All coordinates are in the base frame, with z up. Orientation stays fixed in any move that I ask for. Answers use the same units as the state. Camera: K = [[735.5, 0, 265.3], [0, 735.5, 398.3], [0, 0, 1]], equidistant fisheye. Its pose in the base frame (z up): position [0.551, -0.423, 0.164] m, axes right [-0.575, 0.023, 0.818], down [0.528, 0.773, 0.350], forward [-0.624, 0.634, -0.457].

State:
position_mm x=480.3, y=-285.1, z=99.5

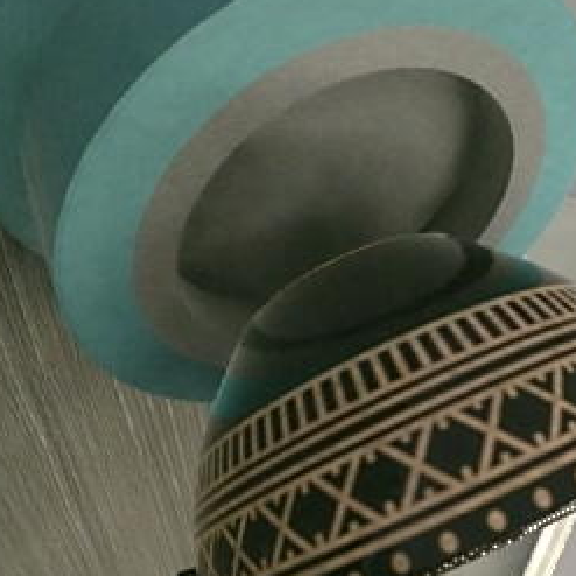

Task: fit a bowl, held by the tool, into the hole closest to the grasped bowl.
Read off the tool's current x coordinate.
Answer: 480.3
